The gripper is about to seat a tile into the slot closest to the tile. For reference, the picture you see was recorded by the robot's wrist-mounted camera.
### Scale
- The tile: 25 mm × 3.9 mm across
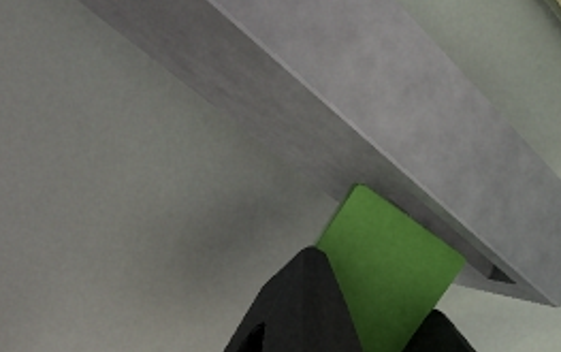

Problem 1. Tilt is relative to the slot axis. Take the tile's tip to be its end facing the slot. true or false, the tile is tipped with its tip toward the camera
true

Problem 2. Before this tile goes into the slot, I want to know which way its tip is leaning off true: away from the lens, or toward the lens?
Toward the lens

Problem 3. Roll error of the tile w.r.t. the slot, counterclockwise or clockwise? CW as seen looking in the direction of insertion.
Counterclockwise

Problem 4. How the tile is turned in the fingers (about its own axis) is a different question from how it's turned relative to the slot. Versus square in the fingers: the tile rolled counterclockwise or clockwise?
Counterclockwise

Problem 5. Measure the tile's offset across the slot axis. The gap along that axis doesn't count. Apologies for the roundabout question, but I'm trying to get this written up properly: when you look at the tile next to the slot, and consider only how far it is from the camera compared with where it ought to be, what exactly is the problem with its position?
It's too close to the camera

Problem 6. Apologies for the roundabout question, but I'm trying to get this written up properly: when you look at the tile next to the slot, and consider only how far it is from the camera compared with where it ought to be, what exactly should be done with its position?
Move it farther from the camera

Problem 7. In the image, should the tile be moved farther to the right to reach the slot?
Yes

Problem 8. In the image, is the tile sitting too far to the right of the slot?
No

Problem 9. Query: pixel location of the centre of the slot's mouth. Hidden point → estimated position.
(454, 241)

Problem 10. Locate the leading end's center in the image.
(413, 220)

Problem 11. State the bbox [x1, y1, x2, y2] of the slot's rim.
[386, 192, 518, 285]

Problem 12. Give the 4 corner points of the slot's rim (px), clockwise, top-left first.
(386, 194), (411, 192), (518, 285), (487, 279)

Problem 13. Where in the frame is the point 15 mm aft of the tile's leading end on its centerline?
(365, 289)

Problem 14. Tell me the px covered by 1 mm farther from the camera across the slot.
1.7

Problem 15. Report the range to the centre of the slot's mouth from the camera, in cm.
8.5 cm

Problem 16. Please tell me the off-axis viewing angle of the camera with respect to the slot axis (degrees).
72°

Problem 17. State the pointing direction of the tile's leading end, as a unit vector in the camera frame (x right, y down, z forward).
[0.56, -0.82, -0.08]

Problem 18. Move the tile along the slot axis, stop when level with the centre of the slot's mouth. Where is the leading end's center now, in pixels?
(418, 211)

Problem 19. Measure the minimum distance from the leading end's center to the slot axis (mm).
9.6 mm
